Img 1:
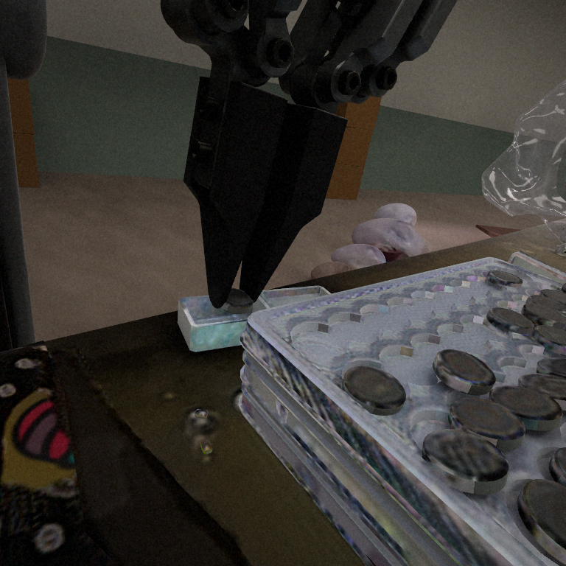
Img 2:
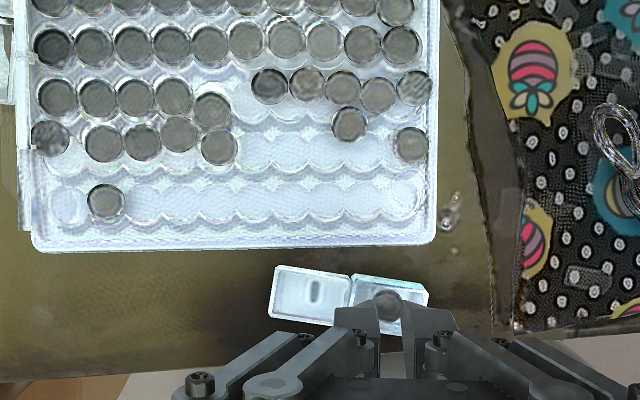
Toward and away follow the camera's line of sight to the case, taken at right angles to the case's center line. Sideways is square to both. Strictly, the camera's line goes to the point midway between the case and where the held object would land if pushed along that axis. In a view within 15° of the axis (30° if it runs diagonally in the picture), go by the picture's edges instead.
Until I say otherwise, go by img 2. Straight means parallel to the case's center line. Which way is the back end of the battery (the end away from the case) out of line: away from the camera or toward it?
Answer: Toward it
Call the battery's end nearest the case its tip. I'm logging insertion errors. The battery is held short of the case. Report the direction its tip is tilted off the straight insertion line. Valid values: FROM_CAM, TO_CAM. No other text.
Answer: FROM_CAM
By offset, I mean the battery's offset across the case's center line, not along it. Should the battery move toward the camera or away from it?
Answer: away
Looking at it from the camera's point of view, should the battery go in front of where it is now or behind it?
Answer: behind
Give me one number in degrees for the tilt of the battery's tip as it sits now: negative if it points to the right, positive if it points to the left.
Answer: -3°
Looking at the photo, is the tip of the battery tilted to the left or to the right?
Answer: To the right.
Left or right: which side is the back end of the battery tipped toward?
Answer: Left
